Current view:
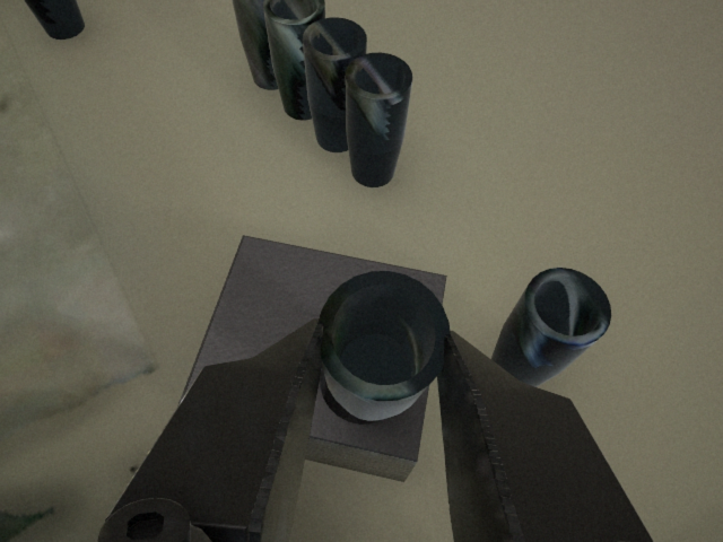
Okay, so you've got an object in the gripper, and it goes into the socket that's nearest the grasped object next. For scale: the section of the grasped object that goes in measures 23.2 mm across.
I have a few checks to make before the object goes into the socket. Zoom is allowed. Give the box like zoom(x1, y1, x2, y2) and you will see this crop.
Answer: zoom(220, 250, 490, 520)
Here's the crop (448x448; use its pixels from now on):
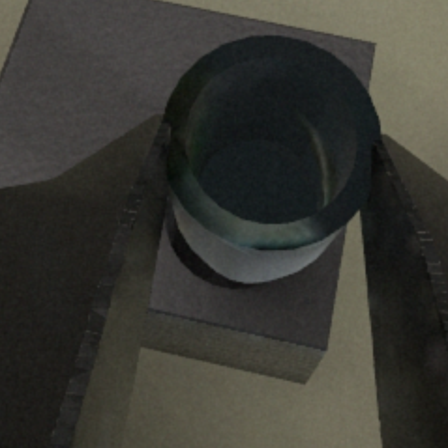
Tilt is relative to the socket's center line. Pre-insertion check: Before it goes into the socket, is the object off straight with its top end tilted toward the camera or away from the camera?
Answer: Its top end is tilted 7° toward the camera.
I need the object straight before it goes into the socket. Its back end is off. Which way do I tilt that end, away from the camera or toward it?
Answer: Away from the camera.
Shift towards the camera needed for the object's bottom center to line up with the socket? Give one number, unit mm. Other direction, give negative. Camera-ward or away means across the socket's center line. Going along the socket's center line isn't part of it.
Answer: -3.5
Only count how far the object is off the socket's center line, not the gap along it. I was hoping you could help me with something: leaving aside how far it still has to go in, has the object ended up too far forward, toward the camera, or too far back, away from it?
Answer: forward
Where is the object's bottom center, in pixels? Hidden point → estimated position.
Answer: (250, 222)
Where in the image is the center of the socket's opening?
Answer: (238, 215)
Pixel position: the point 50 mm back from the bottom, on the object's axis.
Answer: (270, 142)
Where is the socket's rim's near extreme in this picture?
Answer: (230, 289)
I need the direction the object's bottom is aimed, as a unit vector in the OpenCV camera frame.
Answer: [-0.03, 0.37, 0.93]
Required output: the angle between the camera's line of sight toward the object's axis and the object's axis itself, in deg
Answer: 10°
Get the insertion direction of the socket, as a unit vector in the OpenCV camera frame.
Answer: [-0.02, 0.48, 0.88]
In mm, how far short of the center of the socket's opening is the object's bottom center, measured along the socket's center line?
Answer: 8.0 mm
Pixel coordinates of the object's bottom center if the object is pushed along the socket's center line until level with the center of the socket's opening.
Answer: (248, 237)
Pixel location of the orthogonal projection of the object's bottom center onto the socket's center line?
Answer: (239, 200)
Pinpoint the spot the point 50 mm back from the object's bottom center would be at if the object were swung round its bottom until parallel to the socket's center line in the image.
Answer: (267, 89)
